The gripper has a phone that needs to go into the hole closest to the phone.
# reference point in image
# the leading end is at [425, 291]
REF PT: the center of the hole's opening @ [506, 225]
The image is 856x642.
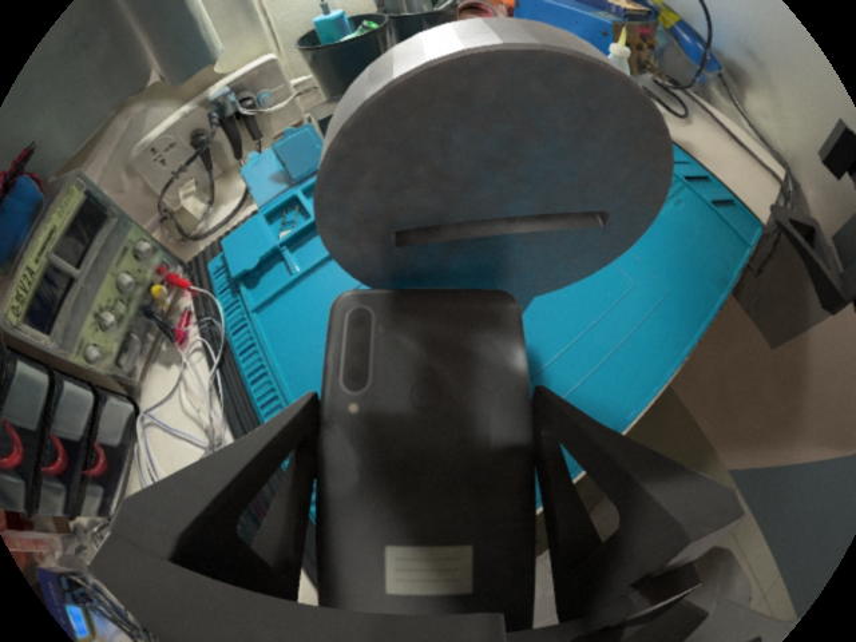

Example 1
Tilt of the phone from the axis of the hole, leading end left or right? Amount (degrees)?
right, 4.6°

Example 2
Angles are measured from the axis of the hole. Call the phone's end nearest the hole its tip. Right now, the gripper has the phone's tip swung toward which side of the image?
Right

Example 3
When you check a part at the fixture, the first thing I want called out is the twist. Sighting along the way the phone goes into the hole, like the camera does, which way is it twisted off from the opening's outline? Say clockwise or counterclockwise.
clockwise

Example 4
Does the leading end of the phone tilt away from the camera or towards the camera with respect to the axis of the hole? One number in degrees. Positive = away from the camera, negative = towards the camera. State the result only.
1.0

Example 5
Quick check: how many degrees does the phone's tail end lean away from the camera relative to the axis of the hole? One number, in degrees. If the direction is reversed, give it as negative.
-1.0

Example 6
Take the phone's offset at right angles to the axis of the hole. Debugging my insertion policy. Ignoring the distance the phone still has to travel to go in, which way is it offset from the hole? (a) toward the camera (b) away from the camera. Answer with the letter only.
b

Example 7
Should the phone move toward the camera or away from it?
toward
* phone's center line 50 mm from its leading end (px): [425, 418]
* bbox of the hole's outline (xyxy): [389, 210, 612, 248]
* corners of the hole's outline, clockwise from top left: [389, 232], [612, 210], [604, 226], [395, 248]
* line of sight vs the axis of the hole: 52.4°
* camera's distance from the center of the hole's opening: 11.1 cm
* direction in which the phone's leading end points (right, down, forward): [0.00, -0.91, 0.40]
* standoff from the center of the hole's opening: 4.5 mm
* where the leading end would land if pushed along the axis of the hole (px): [424, 281]
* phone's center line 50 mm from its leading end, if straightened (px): [437, 418]
